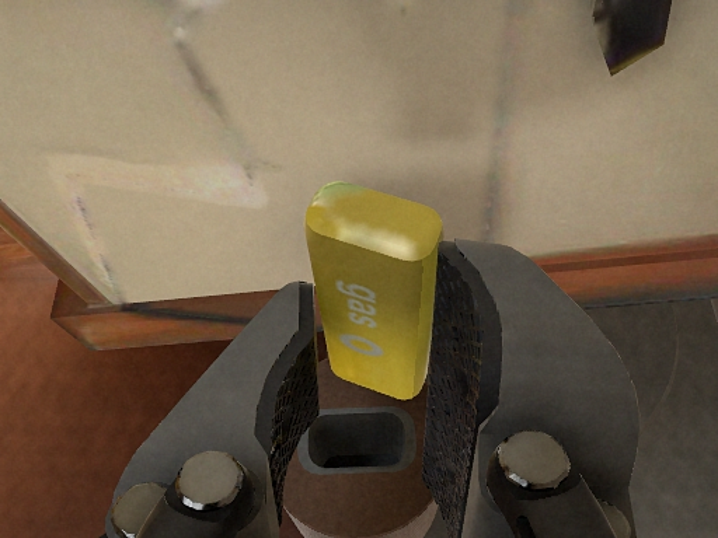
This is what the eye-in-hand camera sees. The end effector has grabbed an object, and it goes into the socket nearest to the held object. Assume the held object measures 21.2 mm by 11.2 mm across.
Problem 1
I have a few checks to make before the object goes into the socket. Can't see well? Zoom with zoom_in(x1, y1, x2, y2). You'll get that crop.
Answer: zoom_in(190, 120, 550, 480)
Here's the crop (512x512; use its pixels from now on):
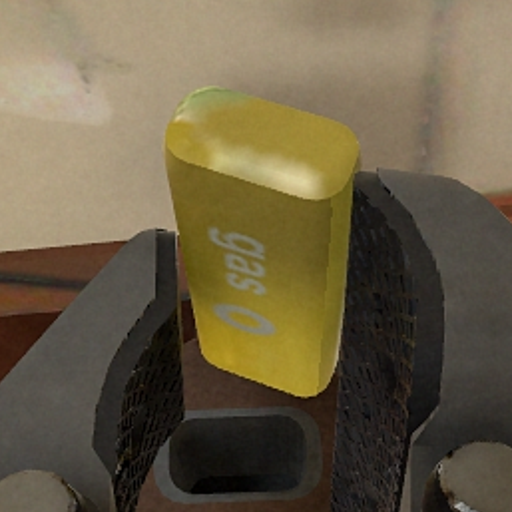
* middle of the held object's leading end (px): (269, 355)
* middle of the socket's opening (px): (237, 453)
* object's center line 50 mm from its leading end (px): (263, 191)
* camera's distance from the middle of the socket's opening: 16.9 cm
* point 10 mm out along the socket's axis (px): (234, 435)
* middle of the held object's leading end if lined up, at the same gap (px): (233, 428)
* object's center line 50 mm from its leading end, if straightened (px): (261, 192)
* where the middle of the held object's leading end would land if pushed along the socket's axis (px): (270, 384)
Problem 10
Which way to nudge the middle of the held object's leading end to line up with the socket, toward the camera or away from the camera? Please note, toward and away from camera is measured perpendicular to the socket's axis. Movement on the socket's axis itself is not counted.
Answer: toward
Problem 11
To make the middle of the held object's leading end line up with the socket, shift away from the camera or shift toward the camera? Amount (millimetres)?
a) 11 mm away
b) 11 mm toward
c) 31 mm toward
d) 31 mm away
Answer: b
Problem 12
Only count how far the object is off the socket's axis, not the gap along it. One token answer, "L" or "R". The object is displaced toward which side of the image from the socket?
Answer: R
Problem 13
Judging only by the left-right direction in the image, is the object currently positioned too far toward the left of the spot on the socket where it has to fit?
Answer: No
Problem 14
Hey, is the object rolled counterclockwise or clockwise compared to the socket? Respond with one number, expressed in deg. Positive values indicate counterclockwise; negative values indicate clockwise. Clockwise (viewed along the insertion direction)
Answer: -23
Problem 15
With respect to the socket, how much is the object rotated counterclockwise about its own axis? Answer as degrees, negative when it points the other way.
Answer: -23
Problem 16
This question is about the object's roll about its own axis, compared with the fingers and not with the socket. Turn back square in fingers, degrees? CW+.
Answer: -20°
